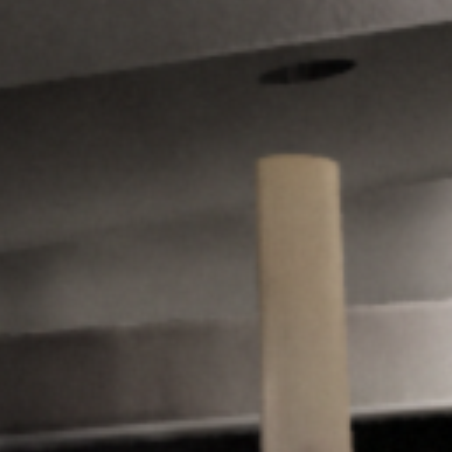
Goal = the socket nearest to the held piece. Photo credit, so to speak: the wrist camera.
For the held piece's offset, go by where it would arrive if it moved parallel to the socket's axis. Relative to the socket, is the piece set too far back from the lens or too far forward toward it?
Too far forward toward the lens, 4.0 mm.

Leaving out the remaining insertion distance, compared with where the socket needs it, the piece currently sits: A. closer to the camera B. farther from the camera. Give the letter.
A

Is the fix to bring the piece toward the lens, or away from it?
Away from the lens, 4.0 mm.

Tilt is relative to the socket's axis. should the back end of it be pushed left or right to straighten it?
right

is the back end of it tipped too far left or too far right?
left

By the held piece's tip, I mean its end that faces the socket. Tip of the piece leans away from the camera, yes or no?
Yes

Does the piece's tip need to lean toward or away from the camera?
It needs to lean toward the camera.

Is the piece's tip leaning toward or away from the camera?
It's leaning away from the camera.

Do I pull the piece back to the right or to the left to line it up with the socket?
right

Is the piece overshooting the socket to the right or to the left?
left
